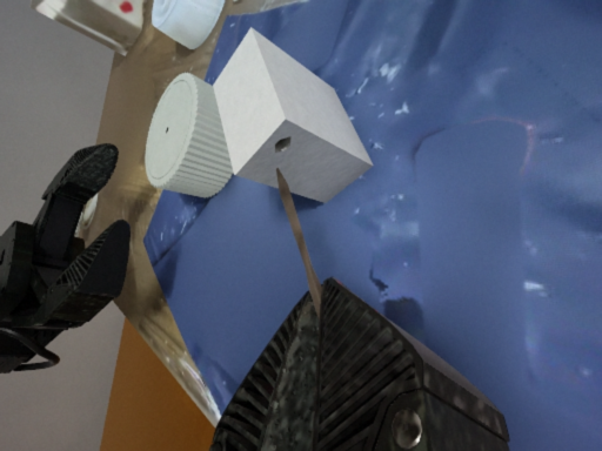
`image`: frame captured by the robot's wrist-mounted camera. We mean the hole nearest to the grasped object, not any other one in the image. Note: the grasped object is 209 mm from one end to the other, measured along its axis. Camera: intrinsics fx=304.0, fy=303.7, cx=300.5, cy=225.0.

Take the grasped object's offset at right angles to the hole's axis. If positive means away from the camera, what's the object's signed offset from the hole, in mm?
+6.9 mm
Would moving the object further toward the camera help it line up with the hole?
Yes
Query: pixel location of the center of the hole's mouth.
[282, 144]
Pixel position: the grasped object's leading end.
[277, 168]
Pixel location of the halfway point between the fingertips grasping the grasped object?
[337, 289]
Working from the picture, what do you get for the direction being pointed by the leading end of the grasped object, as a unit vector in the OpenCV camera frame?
[-0.28, -0.84, 0.47]
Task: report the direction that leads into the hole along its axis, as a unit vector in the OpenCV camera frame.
[-0.28, -0.84, 0.46]
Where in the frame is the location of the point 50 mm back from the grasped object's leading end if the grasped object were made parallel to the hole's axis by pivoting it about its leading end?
[315, 287]
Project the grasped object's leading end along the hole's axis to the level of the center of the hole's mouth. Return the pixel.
[274, 160]
